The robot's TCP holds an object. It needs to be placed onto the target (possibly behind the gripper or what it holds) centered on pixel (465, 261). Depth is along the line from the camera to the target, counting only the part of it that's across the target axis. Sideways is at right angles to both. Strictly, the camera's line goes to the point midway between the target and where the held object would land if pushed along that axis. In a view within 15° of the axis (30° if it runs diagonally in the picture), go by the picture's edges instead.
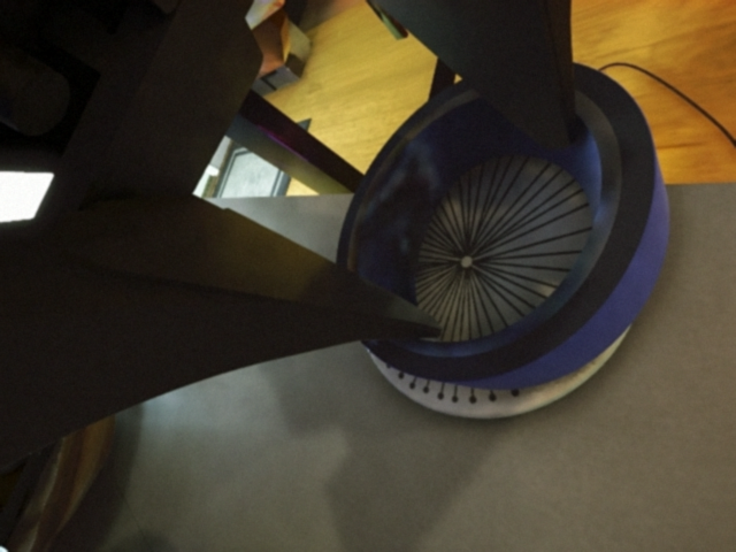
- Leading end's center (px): (489, 241)

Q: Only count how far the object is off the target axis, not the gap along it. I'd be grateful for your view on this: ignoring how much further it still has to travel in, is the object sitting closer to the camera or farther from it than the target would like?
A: closer

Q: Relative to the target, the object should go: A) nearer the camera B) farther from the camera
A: B
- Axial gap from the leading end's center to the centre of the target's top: 4 mm

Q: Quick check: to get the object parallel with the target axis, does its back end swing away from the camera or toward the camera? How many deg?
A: Toward, 1°

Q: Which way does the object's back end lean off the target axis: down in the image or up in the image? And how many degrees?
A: Down, 1°
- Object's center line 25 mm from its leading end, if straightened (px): (454, 208)
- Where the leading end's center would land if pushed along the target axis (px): (494, 245)
